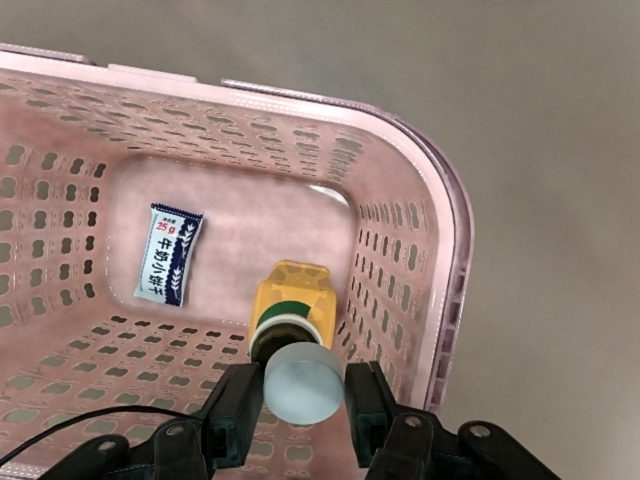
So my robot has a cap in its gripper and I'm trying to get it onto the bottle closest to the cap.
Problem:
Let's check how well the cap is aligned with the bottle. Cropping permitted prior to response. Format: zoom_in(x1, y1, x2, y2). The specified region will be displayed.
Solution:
zoom_in(200, 250, 410, 460)
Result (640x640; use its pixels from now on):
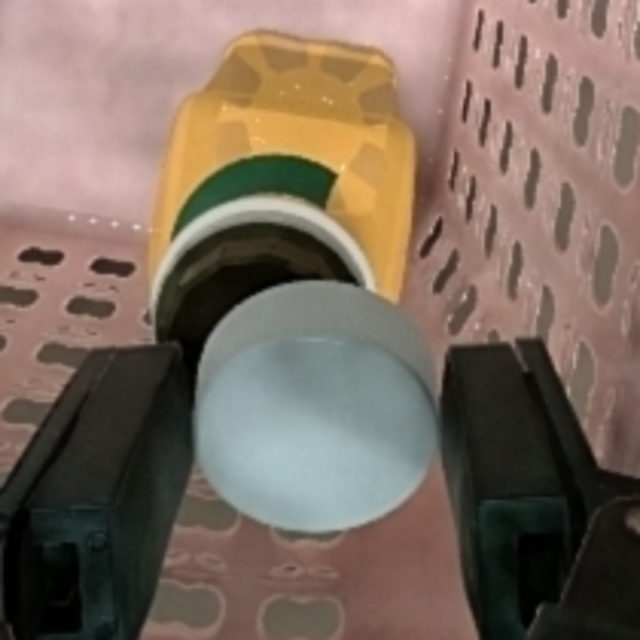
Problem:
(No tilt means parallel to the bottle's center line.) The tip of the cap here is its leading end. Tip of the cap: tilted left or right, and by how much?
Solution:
Left by 3°
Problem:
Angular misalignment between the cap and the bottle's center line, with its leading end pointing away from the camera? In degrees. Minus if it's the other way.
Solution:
-13
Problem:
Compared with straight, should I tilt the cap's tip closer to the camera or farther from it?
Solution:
Farther from the camera.
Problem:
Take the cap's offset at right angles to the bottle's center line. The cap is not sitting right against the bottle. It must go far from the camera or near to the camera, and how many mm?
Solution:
Near to the camera, by 1.1 mm.
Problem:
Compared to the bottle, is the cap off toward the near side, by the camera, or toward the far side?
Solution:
Toward the far side, 1.1 mm.
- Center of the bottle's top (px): (256, 347)
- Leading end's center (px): (318, 380)
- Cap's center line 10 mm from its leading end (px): (316, 426)
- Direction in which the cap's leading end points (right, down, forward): [-0.02, -0.31, 0.95]
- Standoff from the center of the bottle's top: 5.8 mm
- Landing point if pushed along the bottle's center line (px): (319, 362)
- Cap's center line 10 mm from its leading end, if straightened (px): (315, 413)
